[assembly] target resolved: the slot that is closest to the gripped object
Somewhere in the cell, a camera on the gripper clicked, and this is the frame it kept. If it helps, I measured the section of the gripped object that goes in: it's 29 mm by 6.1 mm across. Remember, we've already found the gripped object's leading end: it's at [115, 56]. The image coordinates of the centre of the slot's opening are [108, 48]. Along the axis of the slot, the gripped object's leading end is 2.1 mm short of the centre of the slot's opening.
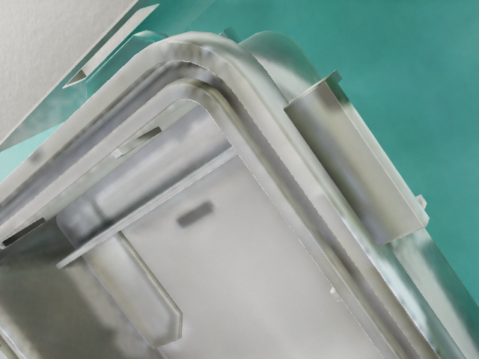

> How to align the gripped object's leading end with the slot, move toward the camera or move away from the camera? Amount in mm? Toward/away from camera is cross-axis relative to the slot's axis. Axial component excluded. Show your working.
Leading end at [115, 56], slot at [108, 48]
Gap along the axis ≈ 2.1 mm
Pushed straight in, it lands at [109, 49]
Its miss has a component of 1.8 px away from the camera
Scale that way ≈ 0.93 px/mm
Offset = 1.8 / 0.93 = 1.9 mm
=> toward, 1.9 mm

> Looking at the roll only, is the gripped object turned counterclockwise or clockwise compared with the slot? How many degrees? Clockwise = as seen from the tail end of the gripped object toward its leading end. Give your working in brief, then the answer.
Across its leading end, its midline runs from [88, 82] to [144, 28]
Matched to the slot, that would run from [89, 82] to [143, 28]
So it's rolled about 0°
=> 0 deg

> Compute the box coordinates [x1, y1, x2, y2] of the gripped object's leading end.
[81, 25, 151, 85]

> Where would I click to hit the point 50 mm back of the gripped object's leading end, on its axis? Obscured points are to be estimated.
[234, 221]

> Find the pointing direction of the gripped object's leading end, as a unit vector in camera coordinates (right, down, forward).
[-0.58, -0.81, -0.10]

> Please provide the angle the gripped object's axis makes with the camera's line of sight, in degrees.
79 deg

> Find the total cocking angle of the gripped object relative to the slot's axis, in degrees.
0 deg
